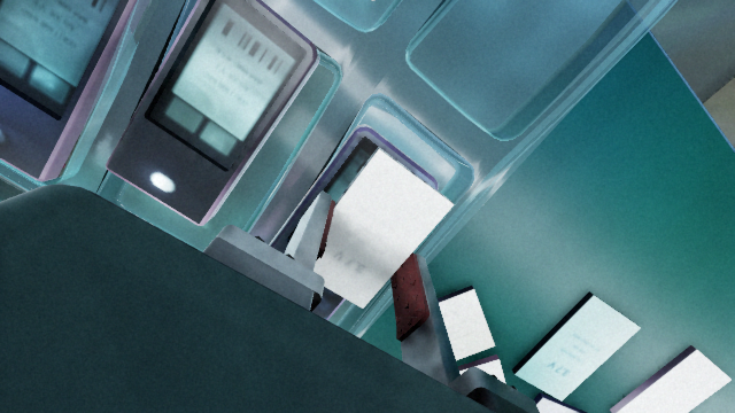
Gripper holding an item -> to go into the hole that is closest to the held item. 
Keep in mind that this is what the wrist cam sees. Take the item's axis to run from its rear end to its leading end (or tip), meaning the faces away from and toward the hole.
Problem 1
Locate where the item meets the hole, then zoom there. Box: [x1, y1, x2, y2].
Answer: [220, 100, 490, 370]
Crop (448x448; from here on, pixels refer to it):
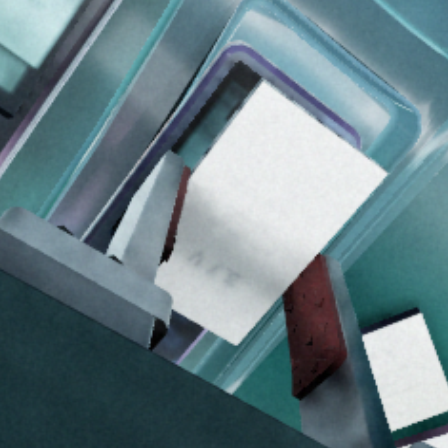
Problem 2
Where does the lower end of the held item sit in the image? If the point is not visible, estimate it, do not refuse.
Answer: (247, 218)
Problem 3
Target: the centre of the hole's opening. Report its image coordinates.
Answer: (227, 189)
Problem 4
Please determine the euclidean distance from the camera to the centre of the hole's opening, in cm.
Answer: 17.1 cm
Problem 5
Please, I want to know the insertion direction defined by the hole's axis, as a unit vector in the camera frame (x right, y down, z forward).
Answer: [-0.05, -0.32, 0.95]
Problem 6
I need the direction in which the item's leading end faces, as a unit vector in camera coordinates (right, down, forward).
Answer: [-0.06, -0.36, 0.93]
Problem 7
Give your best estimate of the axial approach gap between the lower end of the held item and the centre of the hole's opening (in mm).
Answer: 21.6
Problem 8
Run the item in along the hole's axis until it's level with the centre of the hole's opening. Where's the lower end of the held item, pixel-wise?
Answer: (243, 191)
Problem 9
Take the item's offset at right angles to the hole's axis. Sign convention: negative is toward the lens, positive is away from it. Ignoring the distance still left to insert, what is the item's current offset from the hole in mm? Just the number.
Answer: 1.3
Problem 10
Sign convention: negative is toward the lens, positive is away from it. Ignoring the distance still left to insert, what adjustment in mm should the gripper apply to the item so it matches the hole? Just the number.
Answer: -1.3
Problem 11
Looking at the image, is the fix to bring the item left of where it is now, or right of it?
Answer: The fix is to bring it left.
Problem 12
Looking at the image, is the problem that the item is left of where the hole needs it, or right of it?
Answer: It's right of it.
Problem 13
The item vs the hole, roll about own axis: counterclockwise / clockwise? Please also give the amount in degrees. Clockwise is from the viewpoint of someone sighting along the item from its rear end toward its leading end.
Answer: 0.8° counterclockwise
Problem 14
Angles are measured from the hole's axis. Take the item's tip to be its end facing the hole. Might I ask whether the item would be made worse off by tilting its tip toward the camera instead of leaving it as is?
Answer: Yes
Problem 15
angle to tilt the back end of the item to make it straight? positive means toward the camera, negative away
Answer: +2.7°
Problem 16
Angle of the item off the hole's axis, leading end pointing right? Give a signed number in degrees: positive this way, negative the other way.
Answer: -0.1
